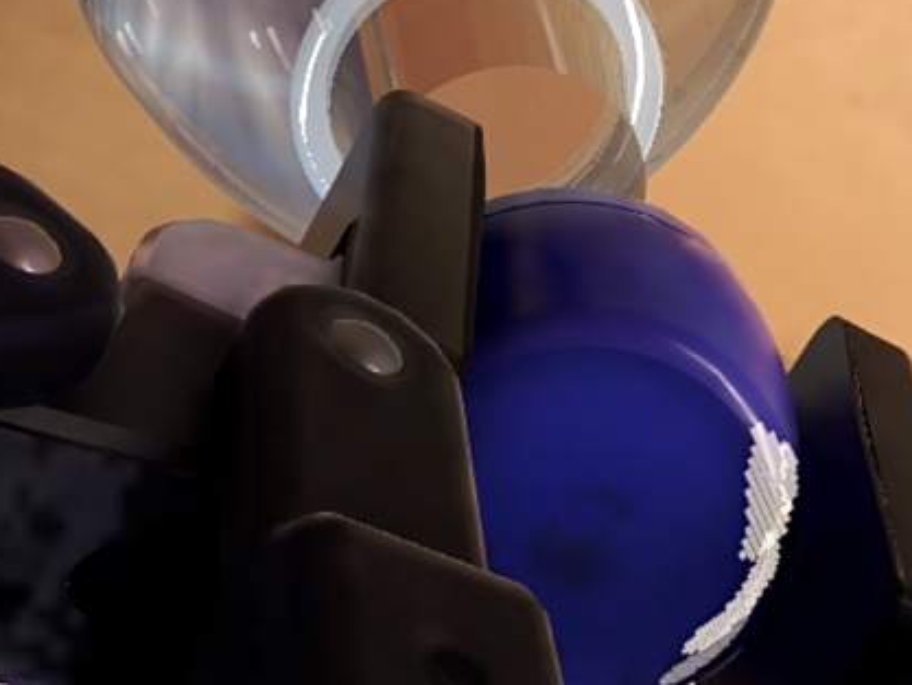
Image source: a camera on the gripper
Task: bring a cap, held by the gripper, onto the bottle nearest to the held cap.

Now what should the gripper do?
Swing the cap's rear end 4° right and 8° away from the camera, pivoting on its leading end. Then guide it straight on.
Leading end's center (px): (560, 377)
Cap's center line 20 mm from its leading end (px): (576, 515)
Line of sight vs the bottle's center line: 29°
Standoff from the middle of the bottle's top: 27 mm
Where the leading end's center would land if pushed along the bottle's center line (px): (507, 202)
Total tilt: 9°
